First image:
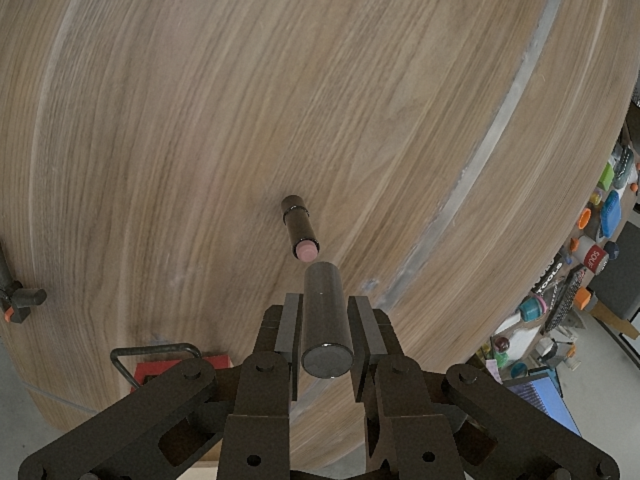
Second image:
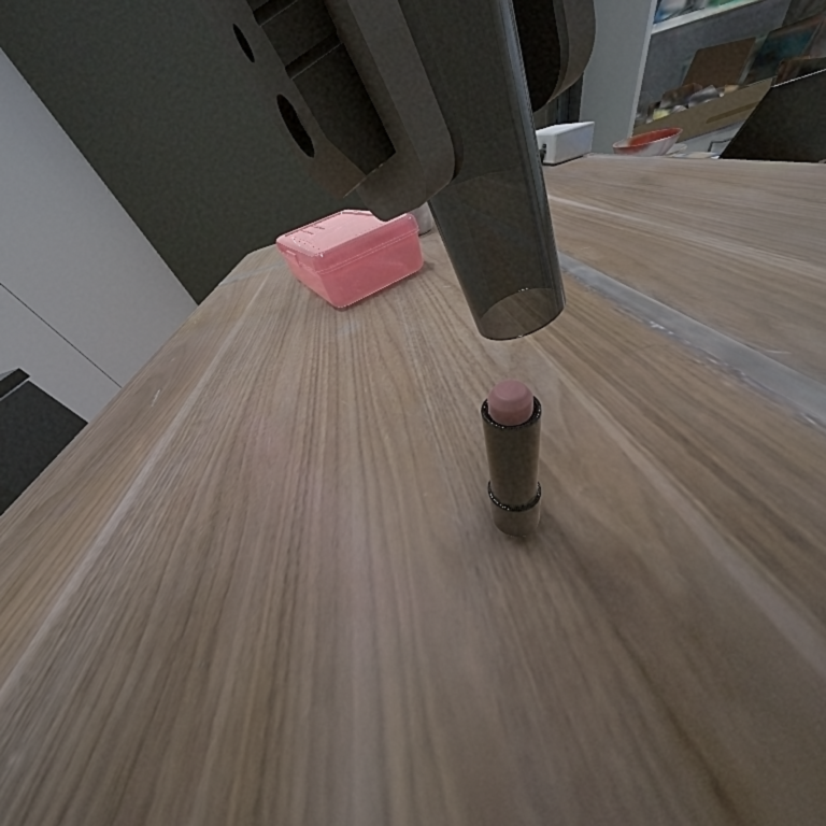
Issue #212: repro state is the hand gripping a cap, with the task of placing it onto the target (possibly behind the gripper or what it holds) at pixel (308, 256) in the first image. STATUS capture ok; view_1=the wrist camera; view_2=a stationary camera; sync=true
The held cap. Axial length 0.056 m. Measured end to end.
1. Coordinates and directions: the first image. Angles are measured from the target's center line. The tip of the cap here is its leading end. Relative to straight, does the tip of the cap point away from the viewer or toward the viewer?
away
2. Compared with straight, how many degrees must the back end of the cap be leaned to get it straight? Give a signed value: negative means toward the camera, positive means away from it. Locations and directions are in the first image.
+10°
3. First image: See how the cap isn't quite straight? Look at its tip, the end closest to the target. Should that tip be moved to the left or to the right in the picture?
Left
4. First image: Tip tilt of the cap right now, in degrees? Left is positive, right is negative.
-8°
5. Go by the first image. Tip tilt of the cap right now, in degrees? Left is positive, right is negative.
-8°
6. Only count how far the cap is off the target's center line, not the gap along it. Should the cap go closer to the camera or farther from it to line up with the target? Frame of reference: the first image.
Closer
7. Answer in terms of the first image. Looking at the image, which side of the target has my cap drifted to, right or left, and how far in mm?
Right, 3.3 mm
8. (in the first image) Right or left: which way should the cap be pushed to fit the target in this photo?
It should be pushed to the left.
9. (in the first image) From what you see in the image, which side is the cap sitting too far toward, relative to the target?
The right
